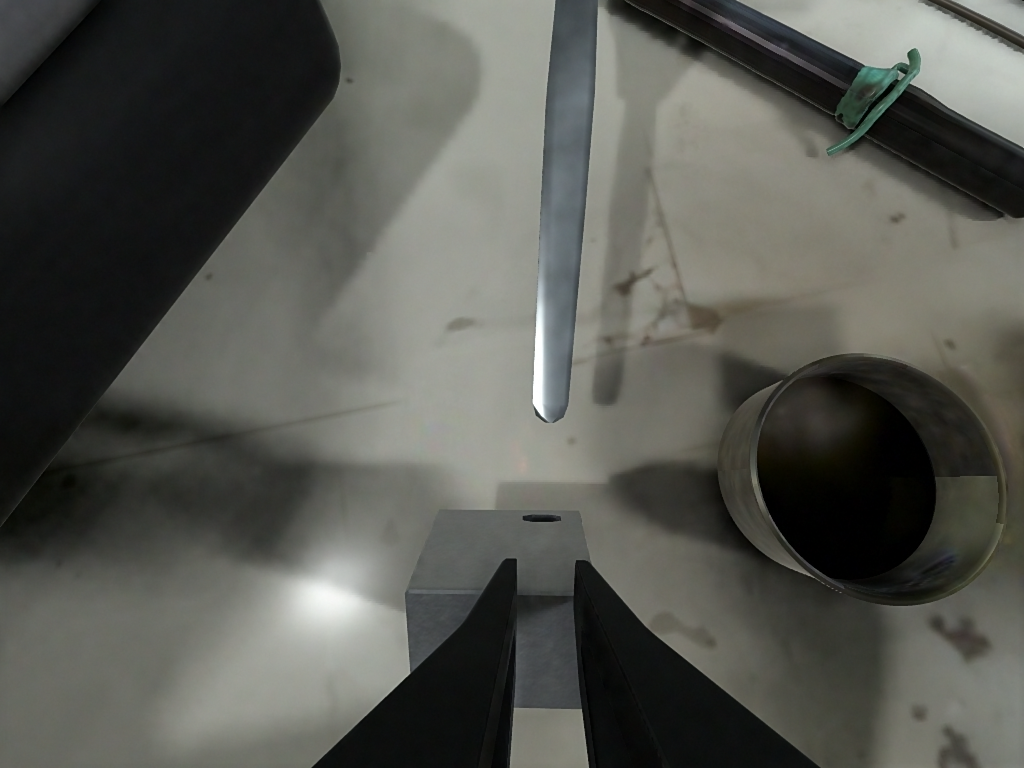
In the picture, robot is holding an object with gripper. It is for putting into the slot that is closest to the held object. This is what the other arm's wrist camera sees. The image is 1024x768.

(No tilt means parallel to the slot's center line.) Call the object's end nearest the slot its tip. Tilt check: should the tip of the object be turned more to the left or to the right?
right
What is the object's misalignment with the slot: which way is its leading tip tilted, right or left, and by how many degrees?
Left, 3 degrees
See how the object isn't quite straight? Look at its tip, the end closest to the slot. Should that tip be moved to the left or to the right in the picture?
Right
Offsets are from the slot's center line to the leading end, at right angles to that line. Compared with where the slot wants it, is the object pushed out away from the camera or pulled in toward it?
Pushed out
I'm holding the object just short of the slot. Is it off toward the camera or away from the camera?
It's off away from the camera.
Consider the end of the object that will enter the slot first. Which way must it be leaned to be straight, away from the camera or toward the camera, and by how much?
Away from the camera, 13°
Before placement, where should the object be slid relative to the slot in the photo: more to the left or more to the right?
It should be slid more to the left.
